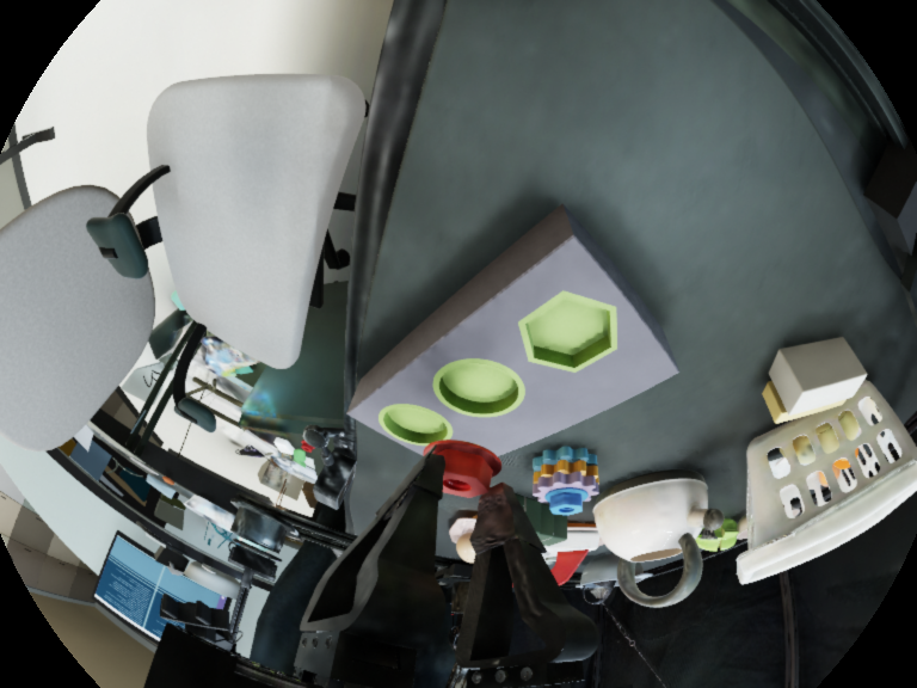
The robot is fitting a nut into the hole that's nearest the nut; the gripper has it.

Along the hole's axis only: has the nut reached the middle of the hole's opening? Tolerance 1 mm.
No

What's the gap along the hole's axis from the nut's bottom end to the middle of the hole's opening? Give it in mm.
34 mm

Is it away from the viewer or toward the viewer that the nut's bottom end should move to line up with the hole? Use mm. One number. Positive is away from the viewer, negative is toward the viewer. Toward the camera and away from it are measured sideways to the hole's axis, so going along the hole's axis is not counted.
-6

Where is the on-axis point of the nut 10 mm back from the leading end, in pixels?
[458, 479]

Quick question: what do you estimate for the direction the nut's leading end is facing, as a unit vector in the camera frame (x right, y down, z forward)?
[0.20, -0.68, 0.70]

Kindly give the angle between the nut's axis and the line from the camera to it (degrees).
64.0

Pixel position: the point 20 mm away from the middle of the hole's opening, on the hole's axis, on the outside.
[473, 425]

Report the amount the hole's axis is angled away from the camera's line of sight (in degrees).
51.6

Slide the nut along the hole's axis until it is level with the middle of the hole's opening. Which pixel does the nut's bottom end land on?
[471, 398]

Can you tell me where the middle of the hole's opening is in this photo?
[478, 391]

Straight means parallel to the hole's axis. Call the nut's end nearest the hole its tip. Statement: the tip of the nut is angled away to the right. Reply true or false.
true

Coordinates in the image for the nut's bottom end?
[462, 459]

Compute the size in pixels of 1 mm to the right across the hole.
2.1

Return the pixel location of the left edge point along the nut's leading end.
[424, 451]
